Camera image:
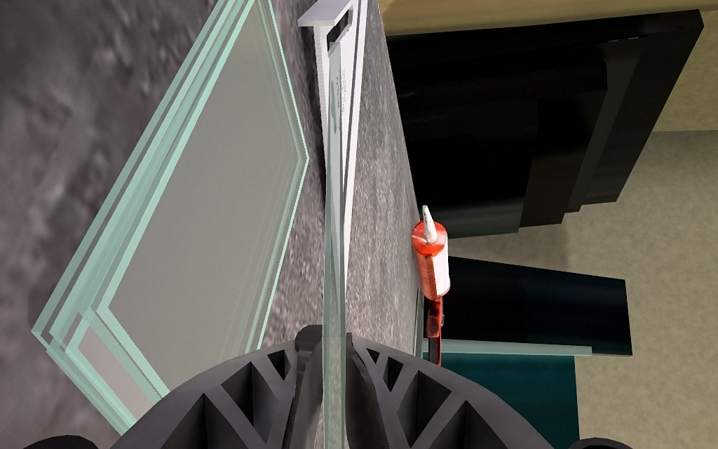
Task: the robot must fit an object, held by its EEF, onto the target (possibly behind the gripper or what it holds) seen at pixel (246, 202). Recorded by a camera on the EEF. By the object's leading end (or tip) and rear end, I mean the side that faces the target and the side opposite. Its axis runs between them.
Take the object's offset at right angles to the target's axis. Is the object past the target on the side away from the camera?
No
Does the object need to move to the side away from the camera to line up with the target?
Yes
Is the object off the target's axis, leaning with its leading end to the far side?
no
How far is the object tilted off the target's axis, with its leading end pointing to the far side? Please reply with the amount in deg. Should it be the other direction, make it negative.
-12
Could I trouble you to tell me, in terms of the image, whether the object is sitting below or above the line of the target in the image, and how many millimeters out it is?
Below, 19.1 mm
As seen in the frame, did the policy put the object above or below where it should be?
Below
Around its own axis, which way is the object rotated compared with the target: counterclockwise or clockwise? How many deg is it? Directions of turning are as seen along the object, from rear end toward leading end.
13° clockwise
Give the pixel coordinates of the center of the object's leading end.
(328, 261)
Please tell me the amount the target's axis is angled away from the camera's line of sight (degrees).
69
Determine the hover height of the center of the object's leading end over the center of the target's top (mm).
29.2
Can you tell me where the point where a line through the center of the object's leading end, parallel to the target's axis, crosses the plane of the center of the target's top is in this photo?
(240, 260)
